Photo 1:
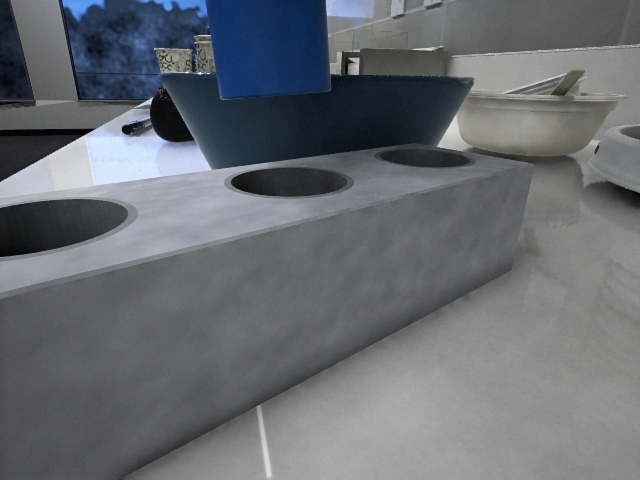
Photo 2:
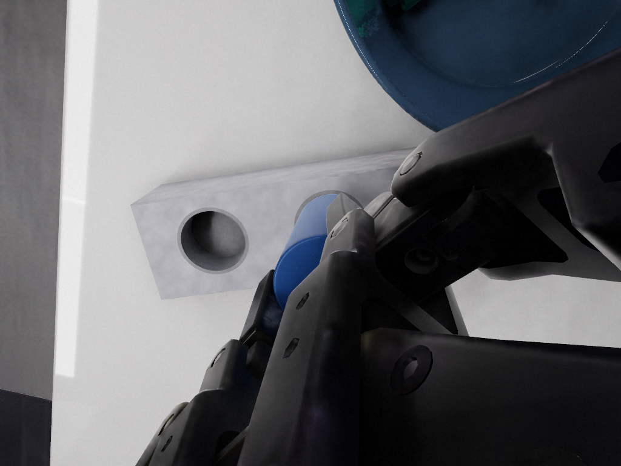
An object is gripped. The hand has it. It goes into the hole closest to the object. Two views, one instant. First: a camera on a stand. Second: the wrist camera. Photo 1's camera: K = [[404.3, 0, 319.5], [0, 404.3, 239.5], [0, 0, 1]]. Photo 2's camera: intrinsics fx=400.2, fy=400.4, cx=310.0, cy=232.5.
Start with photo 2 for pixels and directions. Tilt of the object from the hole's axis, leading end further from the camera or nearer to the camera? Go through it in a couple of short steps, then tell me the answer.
Leading end at (331, 228)
10 mm back along its center line: (331, 234)
If it were straight, that would be at (332, 236)
The difference has a component of 1.9 px nearer to the camera
At about 2.32 px/mm, that's 1.9 / 2.32 = 0.8 mm
Its tail end leans asin(0.8 / 10) = 5° that way, so its leading end points further from the camera
=> further
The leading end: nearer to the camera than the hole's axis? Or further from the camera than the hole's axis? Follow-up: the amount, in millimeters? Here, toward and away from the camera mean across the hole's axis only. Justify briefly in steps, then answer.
Photo 2: leading end at (331, 228), hole at (331, 225)
Photo 1: leading end at (276, 95), hole at (289, 180)
Let g be the gap along the axis, d the offset away from photo 2's camera, and s the offset to the right in photo 2
s ≈ 0.3 mm
In photo 2 it looks 1.0 mm out along the axis: 0.34 g + 0.94 d = 1.0
In photo 1 it looks 22.6 mm out along the axis: 0.97 g - 0.21 d + 0.13 s = 22.6
Solving: g = 21.8 mm, d = -6.8 mm
=> nearer, 6.8 mm
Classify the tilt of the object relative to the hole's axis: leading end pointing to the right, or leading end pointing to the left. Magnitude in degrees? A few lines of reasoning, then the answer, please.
Leading end at (331, 228)
10 mm back along its center line: (331, 234)
If it were straight, that would be at (332, 236)
The difference has a component of 1.4 px to the left
At about 2.49 px/mm, that's 1.4 / 2.49 = 0.6 mm
Its tail end leans asin(0.6 / 10) = 3° that way, so its leading end points to the right
=> right, 3°
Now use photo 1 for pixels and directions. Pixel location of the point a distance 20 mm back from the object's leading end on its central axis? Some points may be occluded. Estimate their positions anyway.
(267, 11)
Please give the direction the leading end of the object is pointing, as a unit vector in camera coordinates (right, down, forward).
[0.08, 0.93, 0.35]
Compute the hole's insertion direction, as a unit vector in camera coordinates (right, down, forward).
[-0.02, 0.92, 0.38]
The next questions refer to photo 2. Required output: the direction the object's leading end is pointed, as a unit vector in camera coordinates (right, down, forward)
[0.08, -0.28, 0.96]
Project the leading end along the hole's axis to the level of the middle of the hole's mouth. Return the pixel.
(330, 212)
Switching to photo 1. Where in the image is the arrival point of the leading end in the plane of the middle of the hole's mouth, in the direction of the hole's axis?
(278, 175)
